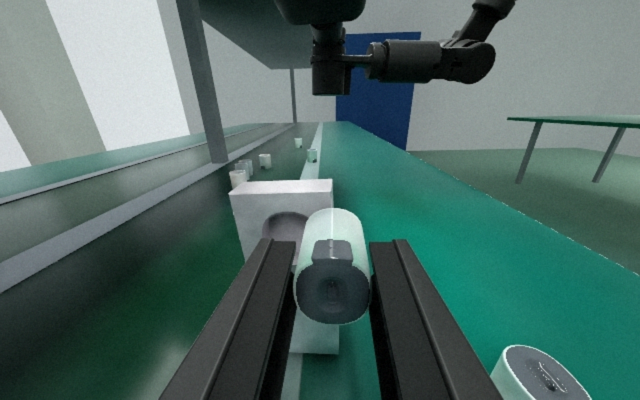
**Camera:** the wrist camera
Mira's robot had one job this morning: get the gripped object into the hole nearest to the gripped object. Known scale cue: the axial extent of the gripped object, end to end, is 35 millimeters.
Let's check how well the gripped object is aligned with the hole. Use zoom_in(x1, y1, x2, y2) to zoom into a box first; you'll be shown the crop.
zoom_in(210, 130, 450, 370)
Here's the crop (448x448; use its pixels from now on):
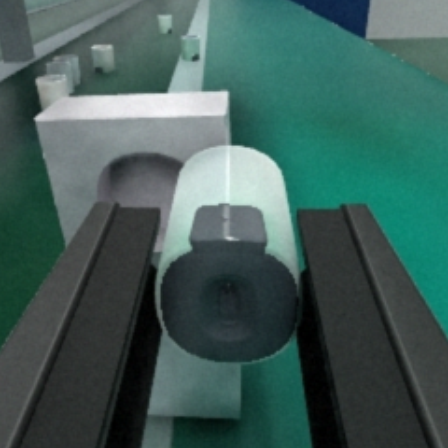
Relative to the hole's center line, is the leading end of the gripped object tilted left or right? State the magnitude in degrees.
left, 1 degree
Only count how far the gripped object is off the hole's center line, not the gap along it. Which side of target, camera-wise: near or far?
Near.
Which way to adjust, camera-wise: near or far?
Far.
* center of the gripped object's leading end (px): (230, 198)
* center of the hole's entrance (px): (150, 204)
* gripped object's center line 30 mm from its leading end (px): (228, 286)
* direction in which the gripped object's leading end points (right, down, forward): [0.07, -0.39, 0.92]
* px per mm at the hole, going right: 3.8
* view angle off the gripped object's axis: 32 degrees
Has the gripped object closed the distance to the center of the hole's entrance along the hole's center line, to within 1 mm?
yes
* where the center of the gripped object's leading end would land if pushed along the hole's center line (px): (230, 198)
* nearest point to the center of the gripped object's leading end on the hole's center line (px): (150, 205)
